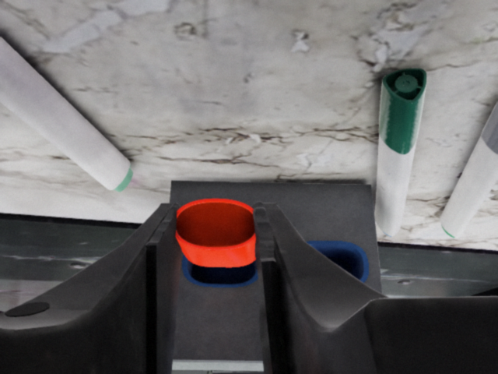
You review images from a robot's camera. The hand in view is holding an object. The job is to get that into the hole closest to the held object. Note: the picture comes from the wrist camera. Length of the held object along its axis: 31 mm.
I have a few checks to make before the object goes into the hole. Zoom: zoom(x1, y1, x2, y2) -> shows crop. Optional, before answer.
zoom(130, 160, 270, 300)
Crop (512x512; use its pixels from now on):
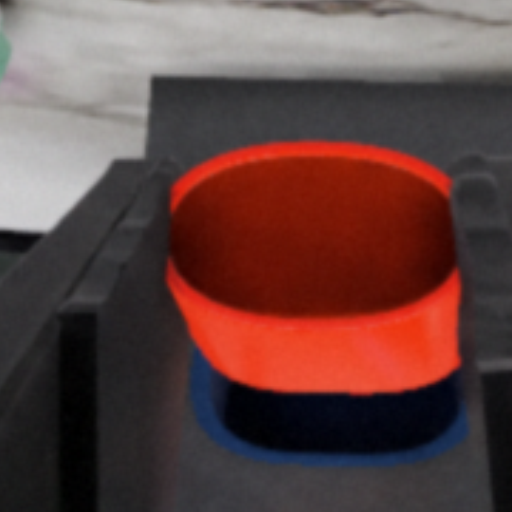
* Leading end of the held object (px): (336, 305)
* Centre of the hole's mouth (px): (337, 374)
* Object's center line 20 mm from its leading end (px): (323, 262)
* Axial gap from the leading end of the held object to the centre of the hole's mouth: 25 mm
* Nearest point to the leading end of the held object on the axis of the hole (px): (330, 304)
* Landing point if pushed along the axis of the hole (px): (342, 376)

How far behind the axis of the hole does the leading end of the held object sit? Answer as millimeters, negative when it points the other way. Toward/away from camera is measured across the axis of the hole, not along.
0

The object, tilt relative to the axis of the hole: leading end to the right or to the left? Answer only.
Right

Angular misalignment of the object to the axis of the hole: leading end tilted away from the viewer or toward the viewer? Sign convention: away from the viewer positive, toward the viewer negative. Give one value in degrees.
7.1
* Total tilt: 7.5°
